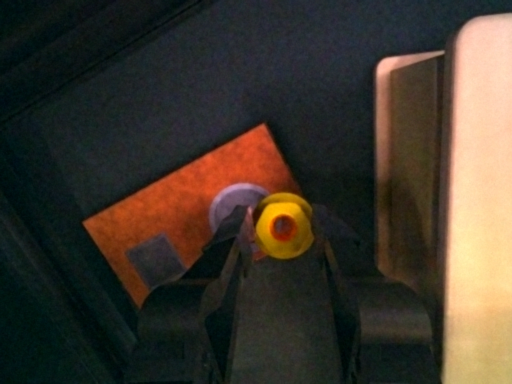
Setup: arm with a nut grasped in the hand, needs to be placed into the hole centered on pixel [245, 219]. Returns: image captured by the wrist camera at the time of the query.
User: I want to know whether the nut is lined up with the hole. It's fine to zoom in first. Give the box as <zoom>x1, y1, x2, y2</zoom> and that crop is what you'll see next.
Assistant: <zoom>180, 110, 400, 330</zoom>
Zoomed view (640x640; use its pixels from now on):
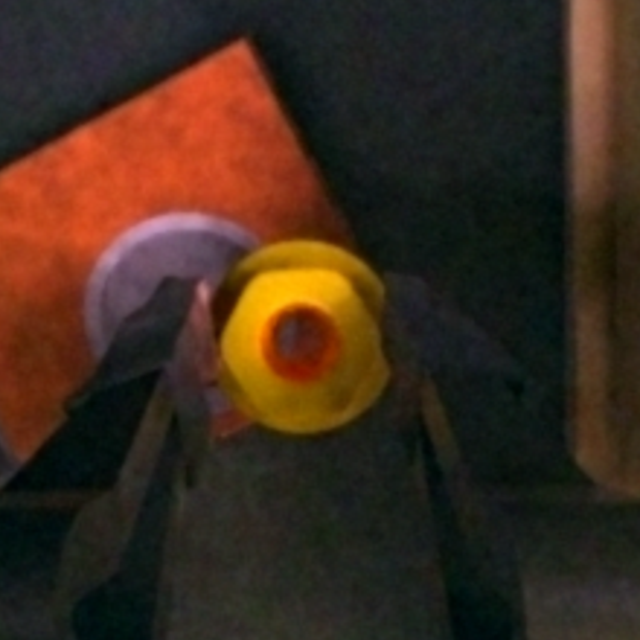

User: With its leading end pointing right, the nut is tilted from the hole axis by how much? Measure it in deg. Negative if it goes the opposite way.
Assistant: 3

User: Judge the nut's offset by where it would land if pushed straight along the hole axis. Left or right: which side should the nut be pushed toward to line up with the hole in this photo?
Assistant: left

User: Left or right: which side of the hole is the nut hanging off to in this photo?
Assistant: right

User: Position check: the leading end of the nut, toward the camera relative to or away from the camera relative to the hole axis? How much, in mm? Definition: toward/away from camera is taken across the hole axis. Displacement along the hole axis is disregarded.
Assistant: Toward, 10 mm

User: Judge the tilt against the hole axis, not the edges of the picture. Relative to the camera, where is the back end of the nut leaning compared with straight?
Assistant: Toward the camera
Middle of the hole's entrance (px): (189,317)
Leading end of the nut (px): (301,335)
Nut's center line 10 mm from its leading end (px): (300,341)
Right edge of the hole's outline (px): (278,334)
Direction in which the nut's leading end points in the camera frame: [0.10, -0.01, 1.00]
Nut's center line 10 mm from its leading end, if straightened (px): (300,354)
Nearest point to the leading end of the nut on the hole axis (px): (173,363)
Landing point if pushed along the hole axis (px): (301,292)
